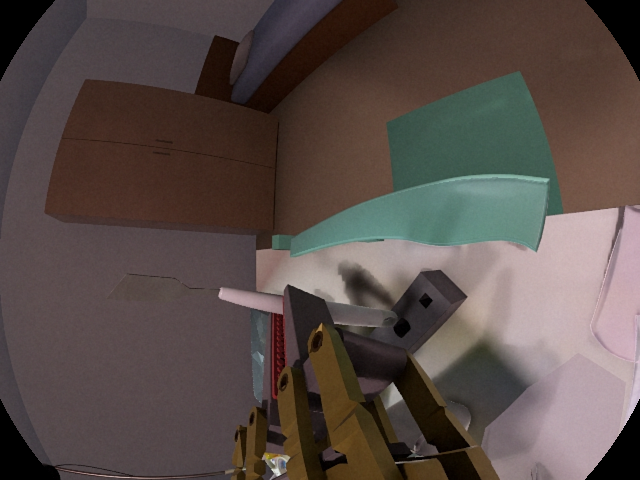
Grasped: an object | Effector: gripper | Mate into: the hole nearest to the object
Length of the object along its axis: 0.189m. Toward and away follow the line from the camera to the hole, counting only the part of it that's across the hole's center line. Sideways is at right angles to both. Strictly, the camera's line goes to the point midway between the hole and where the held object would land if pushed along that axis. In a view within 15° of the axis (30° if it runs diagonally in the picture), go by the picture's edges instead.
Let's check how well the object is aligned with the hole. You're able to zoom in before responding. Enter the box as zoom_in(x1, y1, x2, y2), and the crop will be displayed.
zoom_in(340, 270, 440, 370)
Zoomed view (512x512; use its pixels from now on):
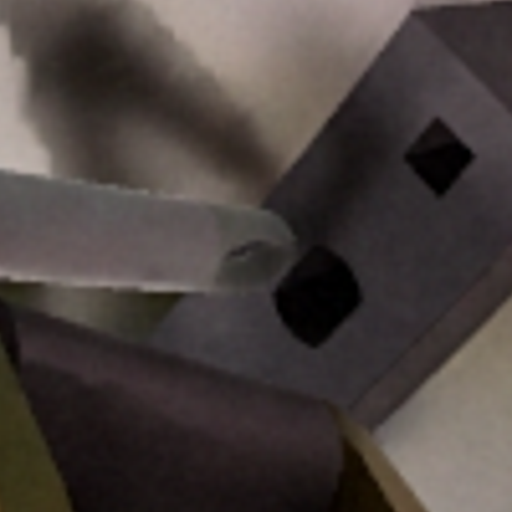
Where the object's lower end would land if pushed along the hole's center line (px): [294, 249]
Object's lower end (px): [281, 253]

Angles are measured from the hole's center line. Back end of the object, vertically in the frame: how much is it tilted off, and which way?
13°, up

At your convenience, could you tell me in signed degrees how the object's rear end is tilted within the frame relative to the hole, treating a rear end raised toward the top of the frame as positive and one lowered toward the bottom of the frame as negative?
+13°
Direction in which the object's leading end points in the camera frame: [0.79, 0.28, 0.55]
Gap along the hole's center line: 3.7 mm

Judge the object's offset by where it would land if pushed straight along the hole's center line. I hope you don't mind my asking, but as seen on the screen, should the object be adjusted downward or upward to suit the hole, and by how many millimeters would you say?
Downward, 8.5 mm

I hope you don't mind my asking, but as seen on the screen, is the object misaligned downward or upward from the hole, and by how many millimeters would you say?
Upward, 8.5 mm
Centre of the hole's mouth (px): [316, 297]

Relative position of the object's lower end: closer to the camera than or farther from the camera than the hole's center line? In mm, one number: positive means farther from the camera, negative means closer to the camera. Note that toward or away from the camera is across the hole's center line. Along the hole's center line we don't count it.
+1.1
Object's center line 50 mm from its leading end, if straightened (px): [58, 320]
